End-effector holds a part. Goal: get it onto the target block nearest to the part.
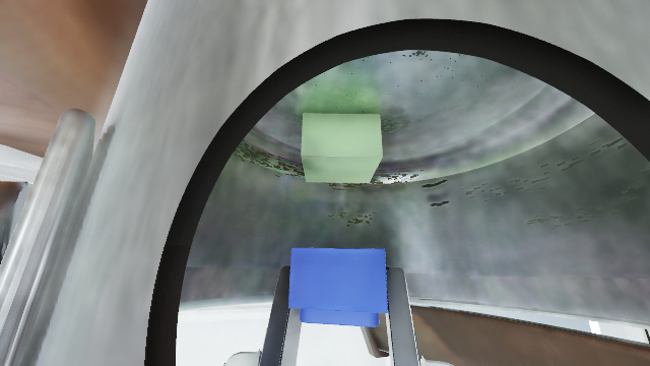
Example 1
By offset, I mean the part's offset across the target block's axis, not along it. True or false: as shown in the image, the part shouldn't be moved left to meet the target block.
False

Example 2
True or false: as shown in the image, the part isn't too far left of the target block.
True

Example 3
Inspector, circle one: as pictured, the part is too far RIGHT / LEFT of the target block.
Right

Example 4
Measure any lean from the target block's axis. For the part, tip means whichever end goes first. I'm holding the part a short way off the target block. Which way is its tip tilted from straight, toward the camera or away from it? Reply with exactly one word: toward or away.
toward

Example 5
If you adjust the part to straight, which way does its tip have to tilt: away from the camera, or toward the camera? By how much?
Away from the camera, 3 degrees

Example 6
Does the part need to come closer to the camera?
No.

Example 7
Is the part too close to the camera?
Yes.

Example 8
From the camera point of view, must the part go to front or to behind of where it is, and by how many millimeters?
To behind, 2 mm
